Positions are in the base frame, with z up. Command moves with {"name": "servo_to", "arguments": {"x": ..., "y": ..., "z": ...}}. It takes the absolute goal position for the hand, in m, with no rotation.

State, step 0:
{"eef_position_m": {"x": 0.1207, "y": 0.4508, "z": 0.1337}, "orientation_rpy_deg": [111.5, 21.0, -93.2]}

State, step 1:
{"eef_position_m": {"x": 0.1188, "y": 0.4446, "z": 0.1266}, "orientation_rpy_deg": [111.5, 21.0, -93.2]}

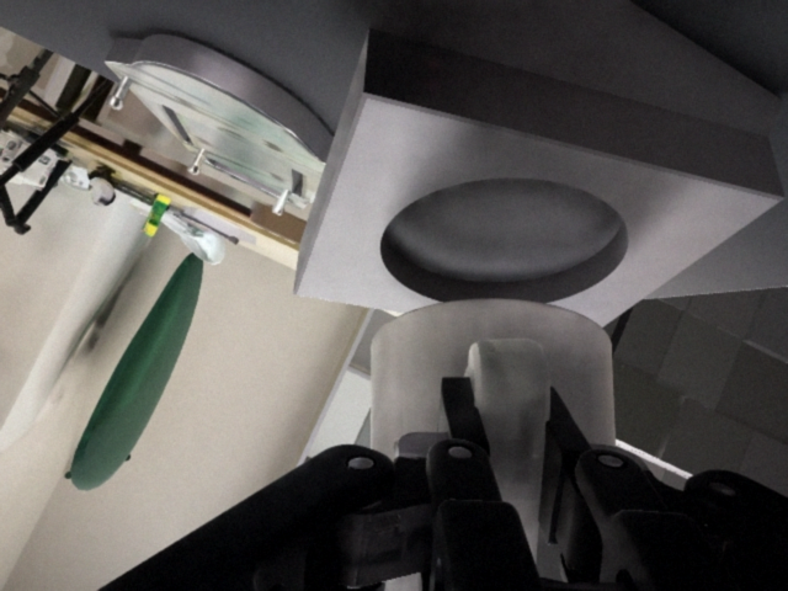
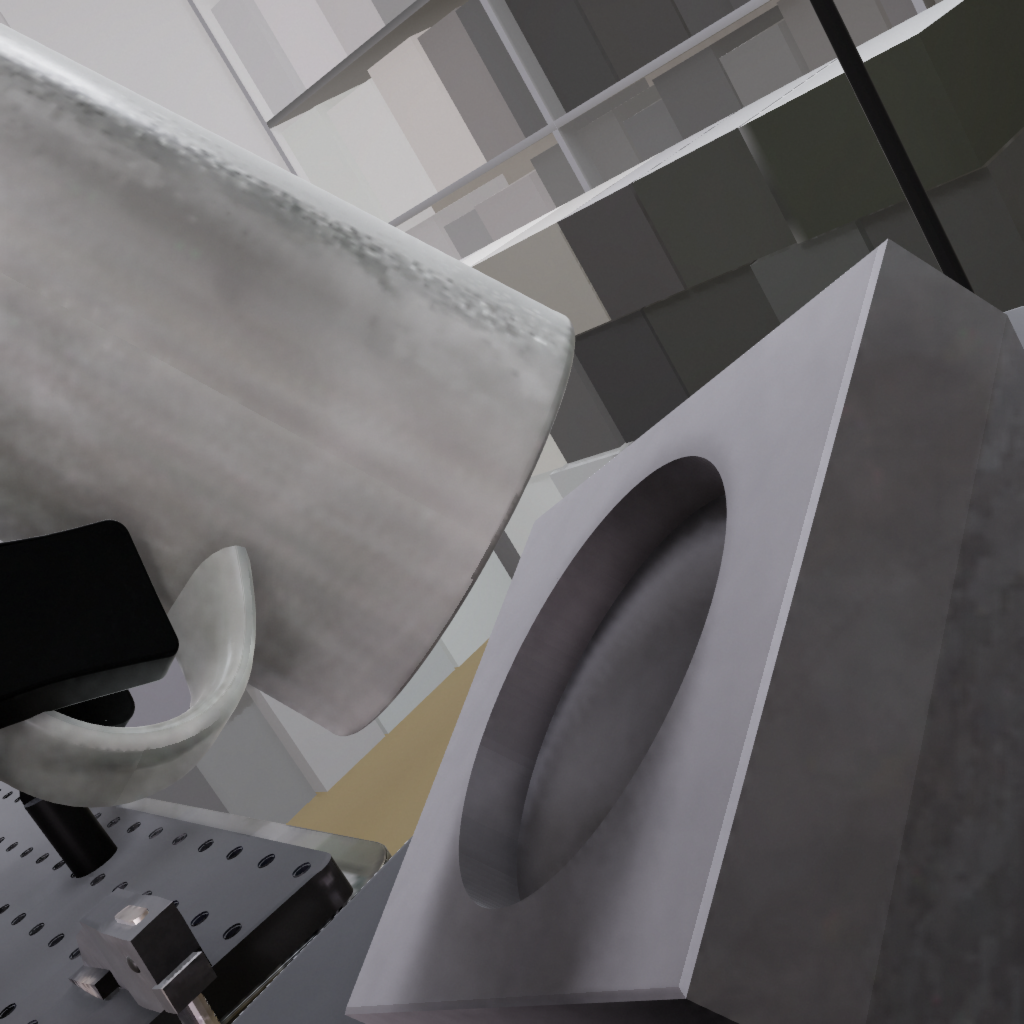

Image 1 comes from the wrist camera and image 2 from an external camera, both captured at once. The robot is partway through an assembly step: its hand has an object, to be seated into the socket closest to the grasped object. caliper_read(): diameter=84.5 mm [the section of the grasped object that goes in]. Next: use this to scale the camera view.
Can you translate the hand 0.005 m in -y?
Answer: {"name": "servo_to", "arguments": {"x": 0.1188, "y": 0.4396, "z": 0.1266}}
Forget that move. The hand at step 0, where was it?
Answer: {"x": 0.1207, "y": 0.4508, "z": 0.1337}
